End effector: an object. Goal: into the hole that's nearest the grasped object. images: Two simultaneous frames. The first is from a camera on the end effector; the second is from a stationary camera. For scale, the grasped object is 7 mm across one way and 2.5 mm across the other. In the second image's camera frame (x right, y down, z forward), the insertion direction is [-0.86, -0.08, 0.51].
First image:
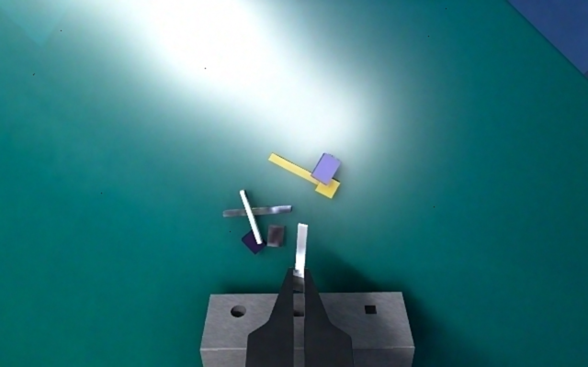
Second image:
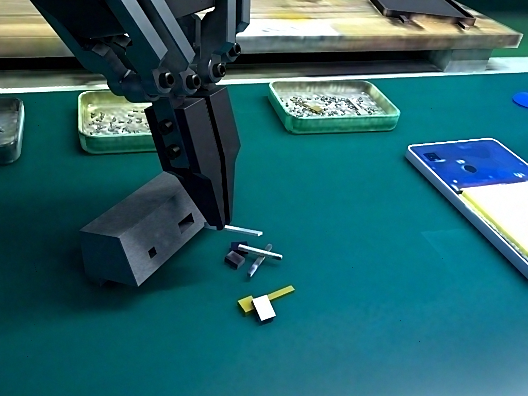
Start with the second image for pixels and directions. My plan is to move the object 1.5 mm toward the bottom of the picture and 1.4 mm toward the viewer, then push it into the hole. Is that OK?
No. Tilt the object's rear end 2° toward the top of the picture and 3° away from the viewer, pivoting on its leading end. Roll it 16° anticlockwise, as seen from its rear end. Then make that move, and guide it straight in.
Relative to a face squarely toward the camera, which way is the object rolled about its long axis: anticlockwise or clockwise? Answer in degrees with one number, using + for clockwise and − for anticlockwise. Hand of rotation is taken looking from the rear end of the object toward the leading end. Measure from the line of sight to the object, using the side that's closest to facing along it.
-22
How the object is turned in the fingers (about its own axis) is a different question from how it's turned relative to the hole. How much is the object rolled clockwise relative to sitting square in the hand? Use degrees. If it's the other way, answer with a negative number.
16
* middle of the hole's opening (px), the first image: [304, 310]
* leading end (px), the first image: [298, 288]
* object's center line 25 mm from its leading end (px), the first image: [301, 233]
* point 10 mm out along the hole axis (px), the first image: [304, 291]
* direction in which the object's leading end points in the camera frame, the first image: [-0.04, 0.82, 0.58]
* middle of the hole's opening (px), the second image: [186, 223]
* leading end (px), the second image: [209, 223]
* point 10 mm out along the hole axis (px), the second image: [203, 225]
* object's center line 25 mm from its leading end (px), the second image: [254, 231]
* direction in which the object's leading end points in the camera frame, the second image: [-0.82, -0.11, 0.56]
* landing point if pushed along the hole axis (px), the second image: [188, 220]
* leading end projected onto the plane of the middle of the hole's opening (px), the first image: [298, 311]
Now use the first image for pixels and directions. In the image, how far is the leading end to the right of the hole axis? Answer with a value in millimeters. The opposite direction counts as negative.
-2.0
